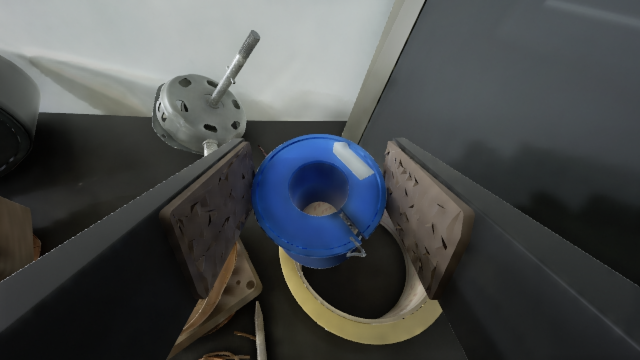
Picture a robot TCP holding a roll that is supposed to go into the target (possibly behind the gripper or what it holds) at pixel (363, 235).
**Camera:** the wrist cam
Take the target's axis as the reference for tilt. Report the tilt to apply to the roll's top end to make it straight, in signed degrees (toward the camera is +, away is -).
-8°
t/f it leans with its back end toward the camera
true
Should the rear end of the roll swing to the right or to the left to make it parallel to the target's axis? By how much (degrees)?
2° left
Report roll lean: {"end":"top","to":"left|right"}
{"end":"top","to":"right"}
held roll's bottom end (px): (319, 220)
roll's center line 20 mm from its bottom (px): (319, 208)
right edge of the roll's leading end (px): (363, 230)
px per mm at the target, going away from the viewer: 1.7
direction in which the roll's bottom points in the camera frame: [0.01, 0.47, 0.88]
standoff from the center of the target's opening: 8.1 mm
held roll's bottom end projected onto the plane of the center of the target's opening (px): (320, 226)
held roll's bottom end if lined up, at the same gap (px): (366, 230)
